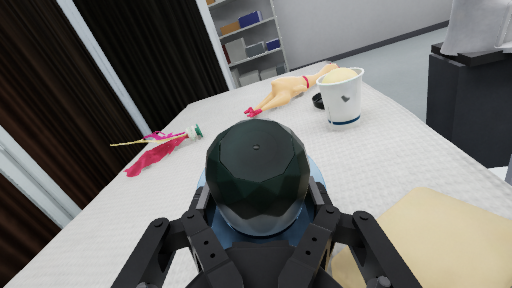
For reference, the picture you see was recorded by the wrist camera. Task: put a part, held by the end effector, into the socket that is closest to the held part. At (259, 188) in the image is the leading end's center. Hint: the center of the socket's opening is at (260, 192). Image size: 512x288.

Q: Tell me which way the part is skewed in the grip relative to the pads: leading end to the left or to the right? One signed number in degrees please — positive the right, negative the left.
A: 1

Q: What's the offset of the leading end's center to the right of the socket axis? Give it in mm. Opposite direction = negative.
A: 0.0

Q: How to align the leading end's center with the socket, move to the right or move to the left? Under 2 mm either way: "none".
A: none

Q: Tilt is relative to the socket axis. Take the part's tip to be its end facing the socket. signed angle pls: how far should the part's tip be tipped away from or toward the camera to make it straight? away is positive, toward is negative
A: +6°

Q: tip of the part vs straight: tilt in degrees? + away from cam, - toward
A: -6°

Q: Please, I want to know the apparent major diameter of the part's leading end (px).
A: 89

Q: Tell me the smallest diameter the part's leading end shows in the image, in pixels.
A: 84

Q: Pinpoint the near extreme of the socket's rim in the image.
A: (266, 239)

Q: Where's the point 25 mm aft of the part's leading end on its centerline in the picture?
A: (258, 176)

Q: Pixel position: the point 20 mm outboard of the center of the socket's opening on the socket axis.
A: (259, 186)

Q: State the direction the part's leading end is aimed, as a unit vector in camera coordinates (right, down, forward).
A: [0.05, 0.55, 0.83]

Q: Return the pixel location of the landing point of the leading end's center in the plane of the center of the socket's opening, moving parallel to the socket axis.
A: (260, 191)

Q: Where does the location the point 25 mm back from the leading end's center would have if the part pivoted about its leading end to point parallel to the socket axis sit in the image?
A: (258, 179)

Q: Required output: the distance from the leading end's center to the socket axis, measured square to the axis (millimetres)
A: 0.8
